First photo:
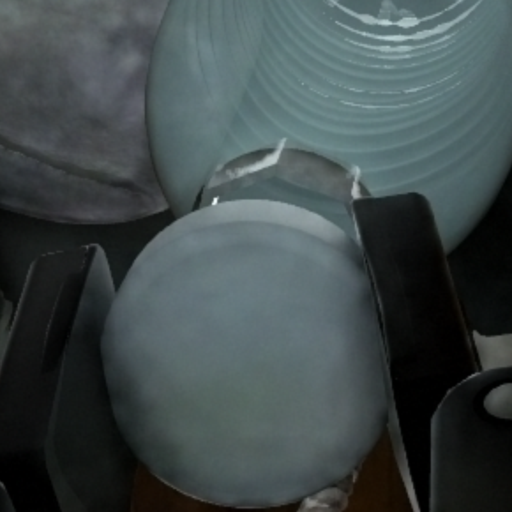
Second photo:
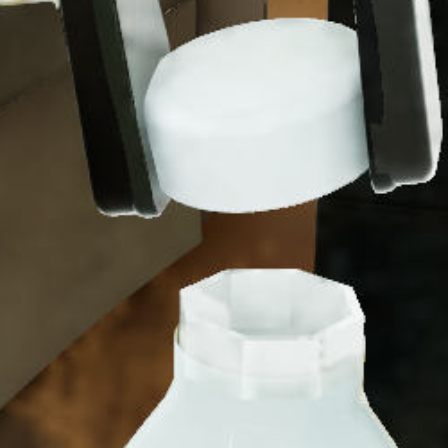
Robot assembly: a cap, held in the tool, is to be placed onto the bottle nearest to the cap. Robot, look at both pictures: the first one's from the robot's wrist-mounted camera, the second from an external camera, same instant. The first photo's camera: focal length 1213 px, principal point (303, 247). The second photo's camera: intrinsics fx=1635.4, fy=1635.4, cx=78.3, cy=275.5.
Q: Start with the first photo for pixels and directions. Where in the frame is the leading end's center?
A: (253, 335)

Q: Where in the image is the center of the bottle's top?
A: (281, 258)

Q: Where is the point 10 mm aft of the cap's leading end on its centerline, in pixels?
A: (249, 367)

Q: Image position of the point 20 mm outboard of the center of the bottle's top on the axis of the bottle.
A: (254, 342)

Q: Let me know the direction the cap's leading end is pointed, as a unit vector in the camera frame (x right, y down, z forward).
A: [0.00, -0.24, 0.97]

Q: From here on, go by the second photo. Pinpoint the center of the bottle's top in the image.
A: (270, 302)

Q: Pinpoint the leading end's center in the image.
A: (269, 152)

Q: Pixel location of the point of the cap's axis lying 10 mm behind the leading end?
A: (255, 80)

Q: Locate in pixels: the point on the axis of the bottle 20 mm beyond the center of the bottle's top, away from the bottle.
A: (274, 157)

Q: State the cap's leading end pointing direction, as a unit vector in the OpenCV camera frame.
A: [0.22, 0.83, 0.51]

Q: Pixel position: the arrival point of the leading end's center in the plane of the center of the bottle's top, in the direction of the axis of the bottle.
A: (264, 306)

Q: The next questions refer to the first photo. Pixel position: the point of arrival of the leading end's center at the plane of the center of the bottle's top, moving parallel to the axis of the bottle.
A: (282, 246)

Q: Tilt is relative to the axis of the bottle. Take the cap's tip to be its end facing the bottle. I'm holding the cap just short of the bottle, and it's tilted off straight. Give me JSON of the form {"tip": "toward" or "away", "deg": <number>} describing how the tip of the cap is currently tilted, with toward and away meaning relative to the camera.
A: {"tip": "away", "deg": 14}

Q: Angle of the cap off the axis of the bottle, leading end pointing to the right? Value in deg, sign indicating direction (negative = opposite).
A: -3

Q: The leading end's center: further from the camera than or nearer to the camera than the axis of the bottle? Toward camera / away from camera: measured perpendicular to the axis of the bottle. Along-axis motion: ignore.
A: Nearer

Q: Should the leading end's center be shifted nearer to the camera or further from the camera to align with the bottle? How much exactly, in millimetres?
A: Further, 2 mm

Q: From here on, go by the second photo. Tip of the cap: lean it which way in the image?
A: Left
